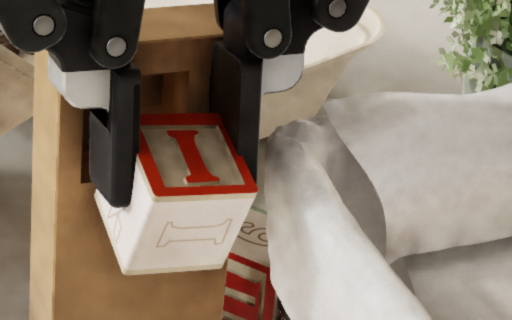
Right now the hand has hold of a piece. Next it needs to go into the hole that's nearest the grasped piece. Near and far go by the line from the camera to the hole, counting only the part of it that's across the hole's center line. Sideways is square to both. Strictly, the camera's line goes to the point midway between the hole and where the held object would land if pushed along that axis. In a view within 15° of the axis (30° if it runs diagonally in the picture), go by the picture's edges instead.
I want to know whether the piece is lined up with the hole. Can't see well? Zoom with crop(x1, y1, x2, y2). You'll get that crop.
crop(20, 40, 260, 280)
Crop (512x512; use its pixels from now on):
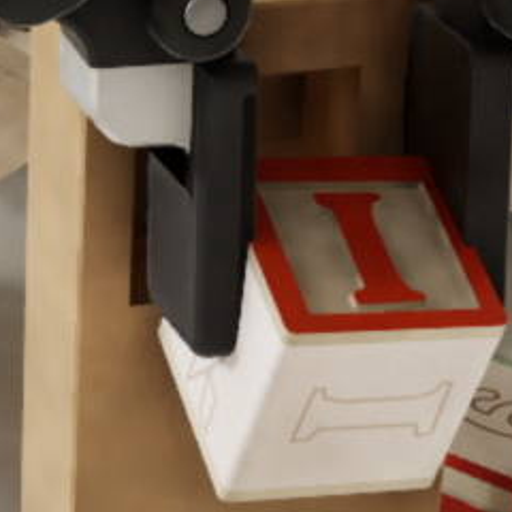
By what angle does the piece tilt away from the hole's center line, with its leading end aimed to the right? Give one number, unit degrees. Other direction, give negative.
12
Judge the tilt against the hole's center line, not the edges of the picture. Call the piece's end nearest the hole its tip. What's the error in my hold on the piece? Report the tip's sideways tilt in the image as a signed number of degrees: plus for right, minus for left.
12°
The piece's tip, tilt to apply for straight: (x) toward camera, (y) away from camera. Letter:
y
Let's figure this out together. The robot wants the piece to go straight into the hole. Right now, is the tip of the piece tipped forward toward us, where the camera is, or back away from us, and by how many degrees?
Forward toward us, 14 degrees.
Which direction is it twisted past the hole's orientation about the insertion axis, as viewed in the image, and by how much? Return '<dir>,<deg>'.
clockwise,6
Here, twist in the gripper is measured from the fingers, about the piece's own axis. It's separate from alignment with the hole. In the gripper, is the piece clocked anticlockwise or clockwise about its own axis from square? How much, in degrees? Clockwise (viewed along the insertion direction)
7° clockwise
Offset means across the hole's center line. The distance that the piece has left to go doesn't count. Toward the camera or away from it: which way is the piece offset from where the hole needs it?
Away
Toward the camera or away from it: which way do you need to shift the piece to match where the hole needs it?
Toward
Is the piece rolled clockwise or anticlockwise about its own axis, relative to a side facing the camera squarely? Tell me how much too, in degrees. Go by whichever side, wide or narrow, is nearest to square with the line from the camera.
31° clockwise
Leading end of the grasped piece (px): (292, 242)
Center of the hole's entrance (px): (245, 186)
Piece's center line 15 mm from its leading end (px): (328, 328)
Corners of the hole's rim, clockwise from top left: (137, 87), (362, 65), (344, 278), (129, 306)
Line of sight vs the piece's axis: 50°
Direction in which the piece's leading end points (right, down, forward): [-0.34, -0.71, 0.61]
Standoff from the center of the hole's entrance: 7 mm
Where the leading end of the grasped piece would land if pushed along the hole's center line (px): (273, 219)
